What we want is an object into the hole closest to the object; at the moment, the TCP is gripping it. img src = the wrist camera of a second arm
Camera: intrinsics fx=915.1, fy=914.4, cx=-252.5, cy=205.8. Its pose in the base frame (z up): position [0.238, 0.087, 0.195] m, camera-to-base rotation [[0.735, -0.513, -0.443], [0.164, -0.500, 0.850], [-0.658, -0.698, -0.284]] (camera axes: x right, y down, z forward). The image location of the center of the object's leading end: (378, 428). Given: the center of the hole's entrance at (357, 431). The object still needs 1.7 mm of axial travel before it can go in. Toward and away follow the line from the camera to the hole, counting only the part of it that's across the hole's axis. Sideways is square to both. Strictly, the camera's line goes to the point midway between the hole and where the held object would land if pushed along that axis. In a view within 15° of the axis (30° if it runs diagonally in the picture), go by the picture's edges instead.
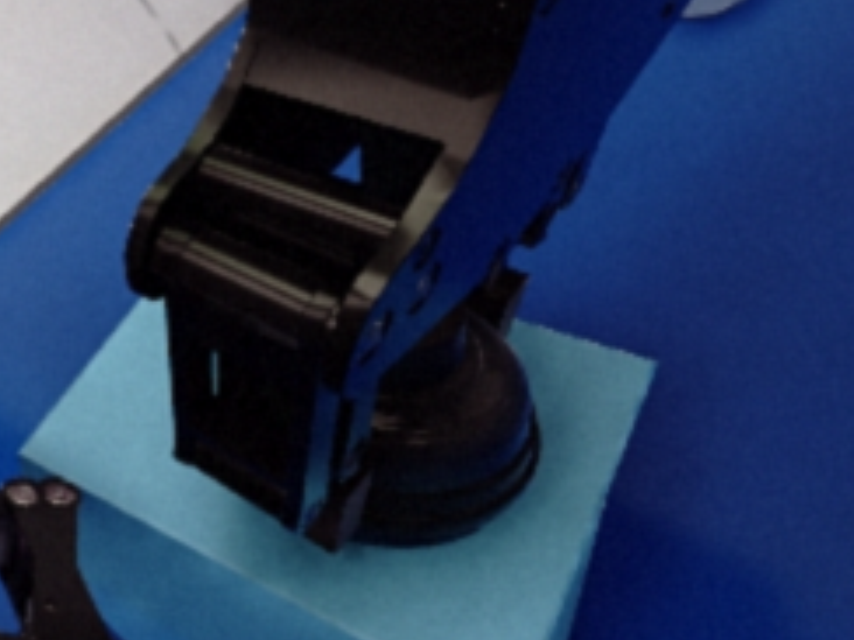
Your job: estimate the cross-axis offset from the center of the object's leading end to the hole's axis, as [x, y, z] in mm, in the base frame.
[-2.3, 0.8, 1.4]
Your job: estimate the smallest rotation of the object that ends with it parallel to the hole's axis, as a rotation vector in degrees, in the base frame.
[2, 4, 0]
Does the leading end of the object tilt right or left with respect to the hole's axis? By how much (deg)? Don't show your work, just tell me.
right, 4.7°
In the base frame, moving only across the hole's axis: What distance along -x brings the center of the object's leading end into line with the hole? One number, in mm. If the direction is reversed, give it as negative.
2.3
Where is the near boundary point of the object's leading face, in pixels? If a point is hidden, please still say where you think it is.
(357, 530)
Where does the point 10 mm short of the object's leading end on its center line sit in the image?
(380, 391)
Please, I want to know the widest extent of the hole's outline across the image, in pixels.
310 px
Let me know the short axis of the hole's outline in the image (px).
199 px
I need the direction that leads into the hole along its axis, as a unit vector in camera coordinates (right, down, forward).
[0.27, 0.75, 0.60]
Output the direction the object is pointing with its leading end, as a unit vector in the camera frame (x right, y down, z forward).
[0.34, 0.76, 0.56]
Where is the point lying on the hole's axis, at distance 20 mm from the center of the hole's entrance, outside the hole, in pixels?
(373, 356)
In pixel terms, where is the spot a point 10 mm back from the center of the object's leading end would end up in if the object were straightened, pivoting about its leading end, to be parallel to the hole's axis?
(386, 391)
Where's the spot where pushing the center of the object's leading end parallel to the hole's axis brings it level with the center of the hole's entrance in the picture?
(376, 434)
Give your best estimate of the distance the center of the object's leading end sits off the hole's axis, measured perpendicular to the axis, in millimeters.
2.8 mm
